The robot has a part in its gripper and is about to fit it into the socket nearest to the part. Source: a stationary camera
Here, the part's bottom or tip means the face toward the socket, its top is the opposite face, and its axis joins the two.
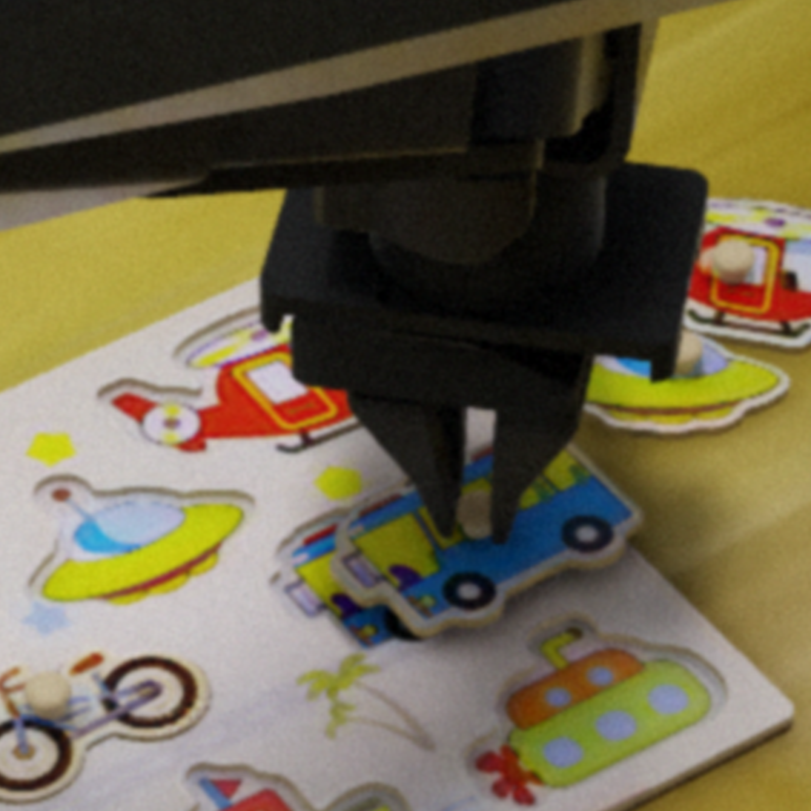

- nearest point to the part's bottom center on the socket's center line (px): (421, 546)
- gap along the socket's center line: 2.4 mm
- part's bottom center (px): (479, 539)
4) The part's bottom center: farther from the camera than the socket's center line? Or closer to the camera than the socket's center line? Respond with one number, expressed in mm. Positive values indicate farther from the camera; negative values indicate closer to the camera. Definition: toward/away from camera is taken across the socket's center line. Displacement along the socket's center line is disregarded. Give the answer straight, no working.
2.4
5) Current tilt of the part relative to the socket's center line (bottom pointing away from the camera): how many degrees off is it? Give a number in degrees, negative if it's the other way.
0
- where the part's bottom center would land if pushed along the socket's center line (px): (478, 546)
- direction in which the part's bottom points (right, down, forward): [0.05, 0.70, 0.71]
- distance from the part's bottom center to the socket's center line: 15.1 mm
